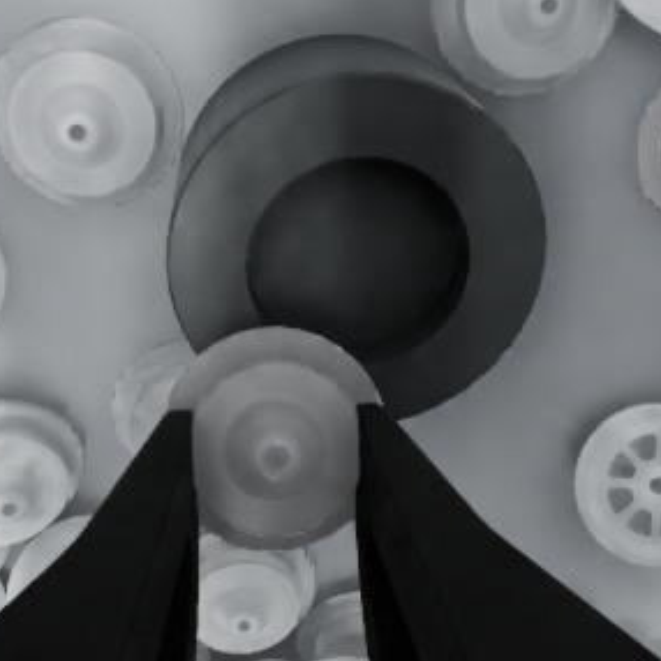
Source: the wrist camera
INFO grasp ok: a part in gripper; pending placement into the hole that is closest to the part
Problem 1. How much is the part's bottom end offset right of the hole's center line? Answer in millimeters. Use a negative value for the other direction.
-14.6

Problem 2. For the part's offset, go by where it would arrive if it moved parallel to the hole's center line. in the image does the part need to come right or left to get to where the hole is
right

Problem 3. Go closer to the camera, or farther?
Closer.

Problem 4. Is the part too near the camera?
No

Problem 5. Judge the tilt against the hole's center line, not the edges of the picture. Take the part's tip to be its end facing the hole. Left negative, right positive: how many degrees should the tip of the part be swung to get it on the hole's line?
3°

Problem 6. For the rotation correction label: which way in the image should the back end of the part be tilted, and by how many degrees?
Left, 3°

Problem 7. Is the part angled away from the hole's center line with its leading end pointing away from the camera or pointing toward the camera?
Away

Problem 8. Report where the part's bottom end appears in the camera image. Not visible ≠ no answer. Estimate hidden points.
(274, 438)

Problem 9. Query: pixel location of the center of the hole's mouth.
(358, 266)

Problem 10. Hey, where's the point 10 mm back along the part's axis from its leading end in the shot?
(276, 454)

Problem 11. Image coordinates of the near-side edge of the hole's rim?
(342, 158)

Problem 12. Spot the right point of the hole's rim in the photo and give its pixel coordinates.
(470, 246)

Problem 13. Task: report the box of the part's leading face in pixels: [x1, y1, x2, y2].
[160, 325, 386, 549]

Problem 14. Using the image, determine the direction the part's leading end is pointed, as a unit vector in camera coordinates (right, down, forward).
[-0.05, -0.07, 1.00]

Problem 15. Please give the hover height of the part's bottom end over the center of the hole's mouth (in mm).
12.8

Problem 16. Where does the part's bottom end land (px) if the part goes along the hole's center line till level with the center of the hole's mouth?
(270, 388)

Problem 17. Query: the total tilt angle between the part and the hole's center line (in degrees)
22
